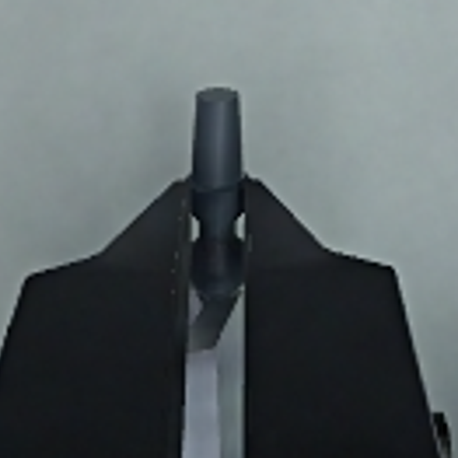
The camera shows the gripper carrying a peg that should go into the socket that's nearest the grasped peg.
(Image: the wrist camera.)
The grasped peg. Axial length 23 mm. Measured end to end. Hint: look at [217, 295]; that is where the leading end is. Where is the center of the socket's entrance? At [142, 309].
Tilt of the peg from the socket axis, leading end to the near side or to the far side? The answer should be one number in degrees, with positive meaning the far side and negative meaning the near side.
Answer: -1.6
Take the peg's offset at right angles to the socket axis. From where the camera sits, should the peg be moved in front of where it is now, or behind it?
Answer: in front
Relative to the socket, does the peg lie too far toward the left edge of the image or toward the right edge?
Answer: It lies too far toward the right edge.
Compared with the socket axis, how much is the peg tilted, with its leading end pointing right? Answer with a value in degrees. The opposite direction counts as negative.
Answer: -1.6
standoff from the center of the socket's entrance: 0.0 mm
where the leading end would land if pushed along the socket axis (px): [217, 295]
